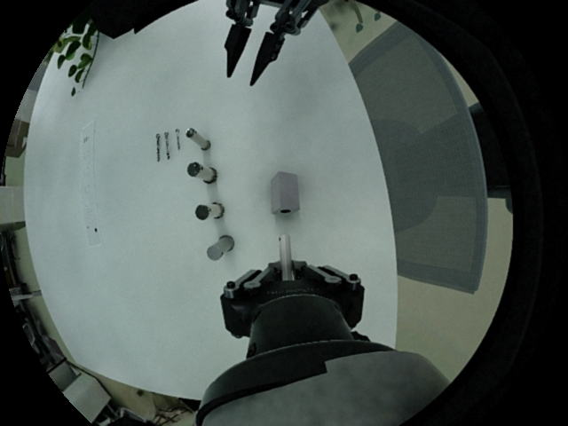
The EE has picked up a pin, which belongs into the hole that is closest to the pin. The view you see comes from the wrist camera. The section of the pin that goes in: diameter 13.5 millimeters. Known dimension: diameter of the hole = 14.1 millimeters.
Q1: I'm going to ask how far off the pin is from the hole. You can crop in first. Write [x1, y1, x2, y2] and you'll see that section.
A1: [250, 190, 350, 290]
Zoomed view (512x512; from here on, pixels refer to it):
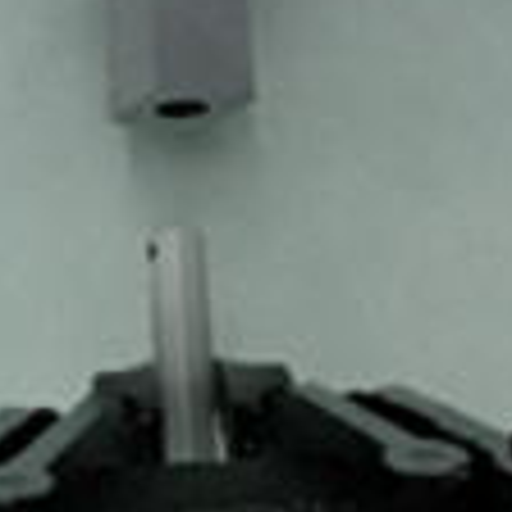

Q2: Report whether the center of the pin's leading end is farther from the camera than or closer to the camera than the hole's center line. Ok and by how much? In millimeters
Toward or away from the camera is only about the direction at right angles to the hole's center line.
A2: Can't tell exactly from this view: somewhere between 18 mm closer and 2 mm closer. I'd look again from closer, or from another side.

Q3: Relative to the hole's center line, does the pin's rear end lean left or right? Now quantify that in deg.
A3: Right, 0.7 degrees

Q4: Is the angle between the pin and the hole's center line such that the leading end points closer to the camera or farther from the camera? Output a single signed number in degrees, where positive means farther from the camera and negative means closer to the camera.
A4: 10.9

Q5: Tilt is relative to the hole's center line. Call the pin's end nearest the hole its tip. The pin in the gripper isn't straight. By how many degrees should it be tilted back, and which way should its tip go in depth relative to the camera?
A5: 10.9°, tip toward the camera
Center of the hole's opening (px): (181, 109)
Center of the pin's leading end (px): (176, 239)
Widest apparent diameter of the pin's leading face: 57 px
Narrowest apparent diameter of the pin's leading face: 21 px
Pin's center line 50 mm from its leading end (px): (188, 445)
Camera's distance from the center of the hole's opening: 25.5 cm
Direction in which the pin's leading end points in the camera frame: [-0.05, -0.88, 0.47]
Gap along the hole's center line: 34 mm
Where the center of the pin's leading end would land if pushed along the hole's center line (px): (170, 103)
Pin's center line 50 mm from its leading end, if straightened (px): (186, 448)
